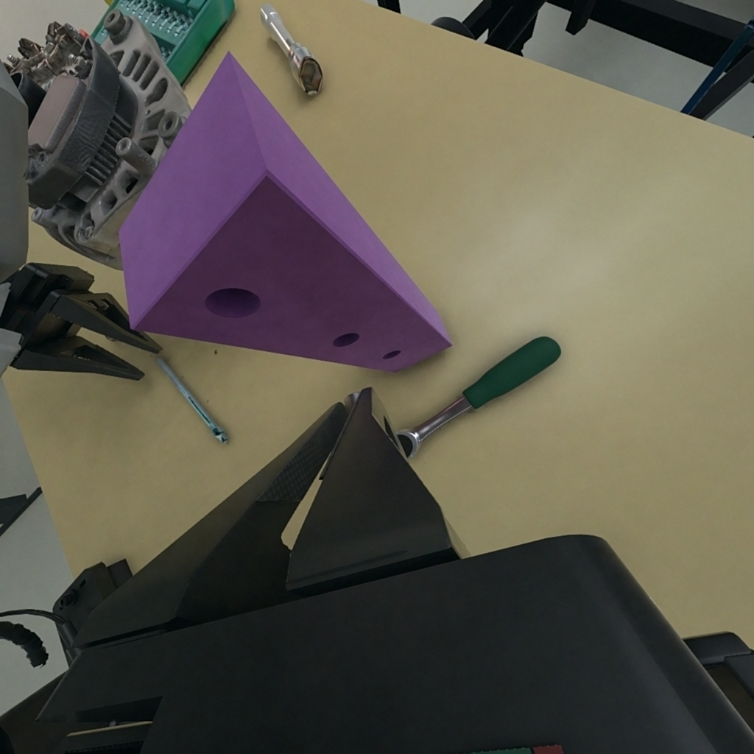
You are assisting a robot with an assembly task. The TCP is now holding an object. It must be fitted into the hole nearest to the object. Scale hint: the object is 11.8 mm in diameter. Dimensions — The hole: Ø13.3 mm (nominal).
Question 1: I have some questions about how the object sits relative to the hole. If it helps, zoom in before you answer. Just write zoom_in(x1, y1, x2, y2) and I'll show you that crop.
zoom_in(290, 300, 410, 420)
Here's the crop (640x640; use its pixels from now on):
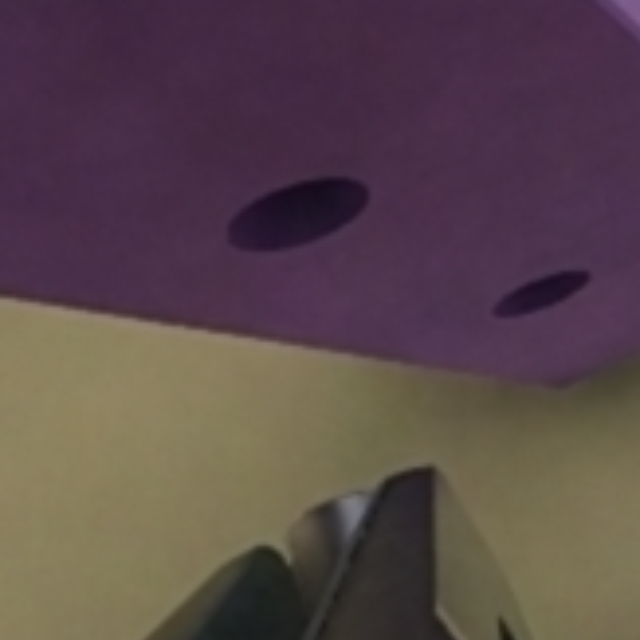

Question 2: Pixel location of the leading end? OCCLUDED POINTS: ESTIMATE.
(349, 516)

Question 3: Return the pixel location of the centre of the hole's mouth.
(298, 216)

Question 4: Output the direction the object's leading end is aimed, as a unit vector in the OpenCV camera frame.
[-0.29, -0.87, 0.38]

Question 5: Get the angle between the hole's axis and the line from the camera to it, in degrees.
67

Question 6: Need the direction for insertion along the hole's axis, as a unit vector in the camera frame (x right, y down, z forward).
[-0.34, -0.92, 0.22]

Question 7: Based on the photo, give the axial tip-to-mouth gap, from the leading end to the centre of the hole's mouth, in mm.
26.2

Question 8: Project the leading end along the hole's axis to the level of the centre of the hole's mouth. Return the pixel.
(258, 245)

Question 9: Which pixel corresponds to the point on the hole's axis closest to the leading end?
(394, 492)

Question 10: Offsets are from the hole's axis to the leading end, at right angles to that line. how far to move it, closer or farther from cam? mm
closer, 3.5 mm

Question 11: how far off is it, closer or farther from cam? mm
farther, 3.5 mm

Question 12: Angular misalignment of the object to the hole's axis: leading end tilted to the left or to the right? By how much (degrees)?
2 degrees right

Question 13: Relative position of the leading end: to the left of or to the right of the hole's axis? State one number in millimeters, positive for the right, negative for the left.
-4.2

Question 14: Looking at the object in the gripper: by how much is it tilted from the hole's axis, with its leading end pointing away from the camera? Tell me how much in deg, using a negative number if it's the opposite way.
10

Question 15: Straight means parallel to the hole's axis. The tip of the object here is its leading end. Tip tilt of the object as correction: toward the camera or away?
As correction, the tip should be tilted 10° toward the camera.
